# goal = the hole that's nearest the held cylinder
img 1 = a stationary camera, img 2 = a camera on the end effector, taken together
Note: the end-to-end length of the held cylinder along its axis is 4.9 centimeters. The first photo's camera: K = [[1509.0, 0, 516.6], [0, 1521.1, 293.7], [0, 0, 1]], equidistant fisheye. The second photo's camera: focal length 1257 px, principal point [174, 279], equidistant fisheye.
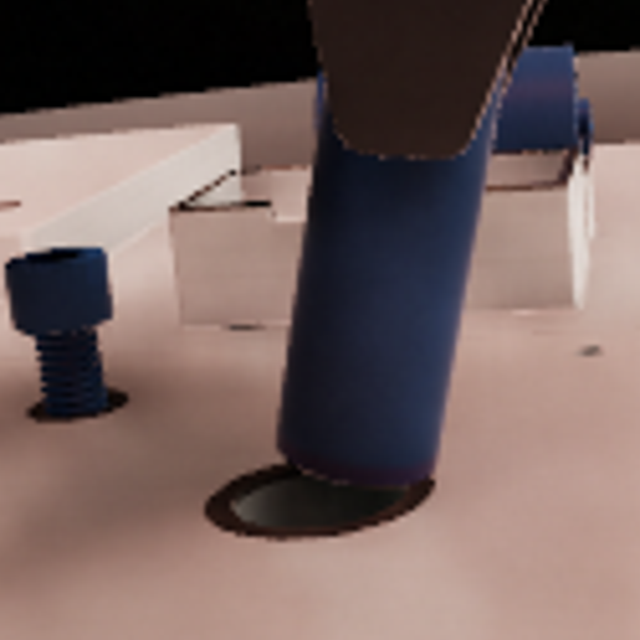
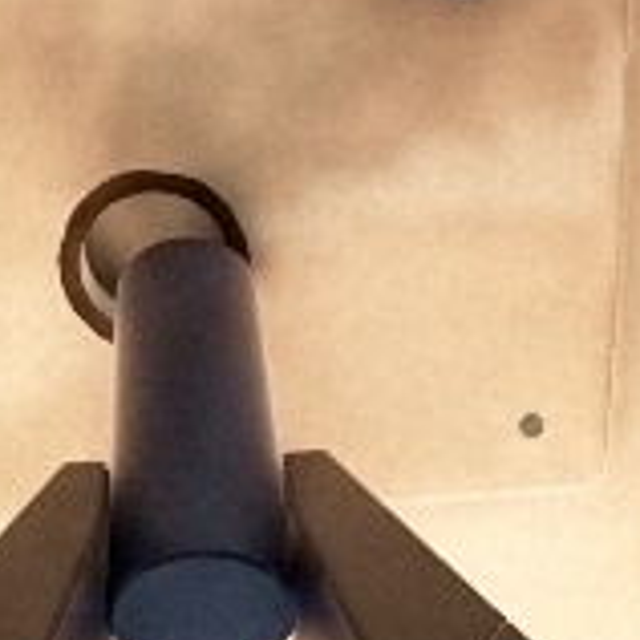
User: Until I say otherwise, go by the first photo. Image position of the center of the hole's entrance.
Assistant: [320, 494]
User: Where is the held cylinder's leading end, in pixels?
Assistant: [355, 455]
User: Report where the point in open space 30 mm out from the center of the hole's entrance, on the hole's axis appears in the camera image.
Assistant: [284, 183]
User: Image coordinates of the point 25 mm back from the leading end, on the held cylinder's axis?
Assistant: [394, 205]
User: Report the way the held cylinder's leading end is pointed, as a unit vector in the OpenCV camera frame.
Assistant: [-0.17, 0.95, 0.26]
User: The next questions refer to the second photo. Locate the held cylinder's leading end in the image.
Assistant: [187, 295]
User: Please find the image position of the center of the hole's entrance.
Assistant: [154, 264]
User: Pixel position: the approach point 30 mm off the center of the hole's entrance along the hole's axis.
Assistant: [152, 362]
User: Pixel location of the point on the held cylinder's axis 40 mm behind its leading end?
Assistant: [199, 545]
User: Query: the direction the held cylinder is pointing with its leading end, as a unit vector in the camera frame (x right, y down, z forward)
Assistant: [-0.02, -0.54, 0.84]
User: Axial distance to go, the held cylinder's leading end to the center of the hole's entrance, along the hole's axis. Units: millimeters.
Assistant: 2.5 mm
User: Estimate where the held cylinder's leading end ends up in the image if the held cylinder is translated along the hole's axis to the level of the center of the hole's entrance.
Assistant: [186, 288]
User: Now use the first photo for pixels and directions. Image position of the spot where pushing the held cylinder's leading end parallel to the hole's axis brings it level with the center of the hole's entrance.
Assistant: [358, 480]
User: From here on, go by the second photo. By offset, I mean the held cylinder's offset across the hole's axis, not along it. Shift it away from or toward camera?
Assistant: Toward
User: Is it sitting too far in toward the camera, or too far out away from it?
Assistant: Too far out away from it
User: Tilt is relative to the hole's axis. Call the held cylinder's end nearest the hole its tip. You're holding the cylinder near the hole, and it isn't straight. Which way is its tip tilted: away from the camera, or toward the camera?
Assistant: toward
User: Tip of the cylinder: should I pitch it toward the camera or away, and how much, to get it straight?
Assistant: Away, 15°
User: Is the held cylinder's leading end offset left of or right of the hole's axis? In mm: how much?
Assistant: Right, 3.7 mm
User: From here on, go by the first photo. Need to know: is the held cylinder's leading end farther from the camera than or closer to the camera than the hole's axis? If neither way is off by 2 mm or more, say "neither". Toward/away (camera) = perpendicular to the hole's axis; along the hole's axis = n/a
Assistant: Farther
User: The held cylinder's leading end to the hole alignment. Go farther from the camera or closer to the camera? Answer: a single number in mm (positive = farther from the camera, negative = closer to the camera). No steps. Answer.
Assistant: -2.7
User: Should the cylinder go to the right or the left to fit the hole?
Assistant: It should go to the left.
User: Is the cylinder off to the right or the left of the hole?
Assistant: It's off to the right.
